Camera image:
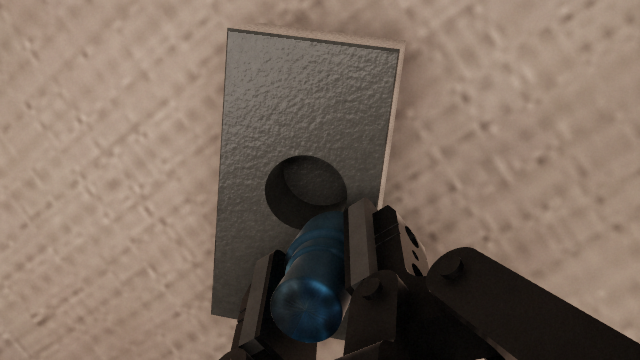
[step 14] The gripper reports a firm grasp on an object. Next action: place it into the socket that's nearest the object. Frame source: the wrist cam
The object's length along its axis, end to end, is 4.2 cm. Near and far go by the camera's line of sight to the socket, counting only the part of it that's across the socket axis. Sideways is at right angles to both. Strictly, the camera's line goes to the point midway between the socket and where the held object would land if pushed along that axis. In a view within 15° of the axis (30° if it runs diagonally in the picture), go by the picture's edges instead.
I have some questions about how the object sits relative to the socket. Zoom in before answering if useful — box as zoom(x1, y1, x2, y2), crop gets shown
zoom(160, 80, 420, 340)
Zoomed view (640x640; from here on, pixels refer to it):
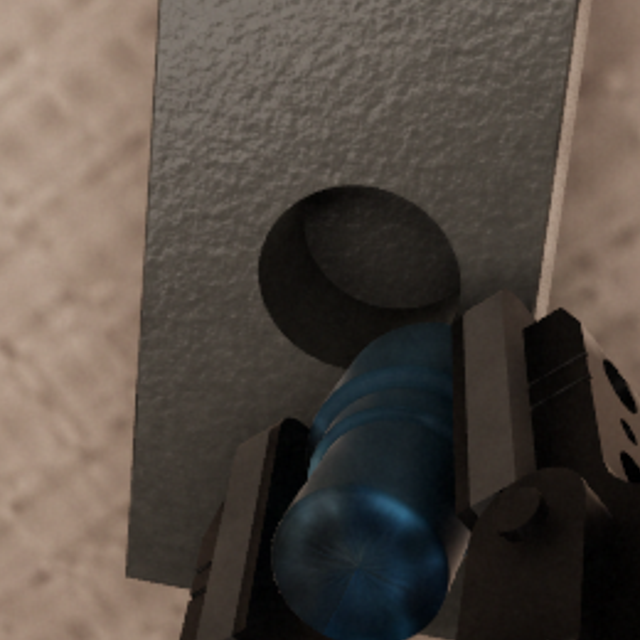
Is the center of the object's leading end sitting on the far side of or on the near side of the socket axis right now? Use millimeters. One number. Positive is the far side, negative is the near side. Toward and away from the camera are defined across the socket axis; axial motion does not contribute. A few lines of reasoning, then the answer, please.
Leading end at [440, 412], socket at [358, 279]
Gap along the axis ≈ 11.5 mm
Pushed straight in, it lands at [454, 378]
Its miss has a component of 42.9 px to the far side
Scale that way ≈ 7.22 px/mm
Offset = 42.9 / 7.22 = 5.9 mm
Answer: 5.9
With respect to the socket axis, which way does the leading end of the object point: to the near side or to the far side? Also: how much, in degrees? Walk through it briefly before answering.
Leading end at [440, 412]
30 mm back along its center line: [392, 518]
If it were straight, that would be at [396, 525]
The difference has a component of 4.7 px to the near side
At about 8.61 px/mm, that's 4.7 / 8.61 = 0.5 mm
Its rear end leans asin(0.5 / 30) = 1° that way, so its leading end points to the far side
Answer: 1° to the far side
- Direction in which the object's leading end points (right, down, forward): [0.19, -0.26, 0.95]
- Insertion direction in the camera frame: [0.18, -0.28, 0.94]
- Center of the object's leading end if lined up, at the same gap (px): [338, 308]
